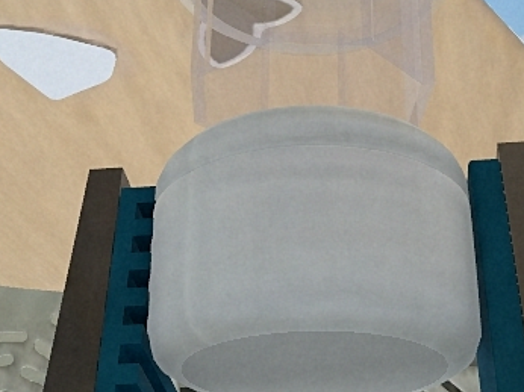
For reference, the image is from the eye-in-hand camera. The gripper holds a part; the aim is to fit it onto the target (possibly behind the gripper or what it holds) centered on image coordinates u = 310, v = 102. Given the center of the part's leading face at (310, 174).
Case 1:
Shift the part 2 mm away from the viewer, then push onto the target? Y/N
No. That move goes the wrong way. Move the part 2 mm toward the viewer. Then slide it straight on.
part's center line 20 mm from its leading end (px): (313, 354)
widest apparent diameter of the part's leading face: 296 px
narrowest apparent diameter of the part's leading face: 136 px
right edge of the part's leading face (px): (457, 172)
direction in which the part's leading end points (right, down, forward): [-0.01, -0.90, 0.43]
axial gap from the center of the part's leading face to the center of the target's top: 8 mm
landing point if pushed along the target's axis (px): (310, 111)
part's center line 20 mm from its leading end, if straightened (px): (310, 355)
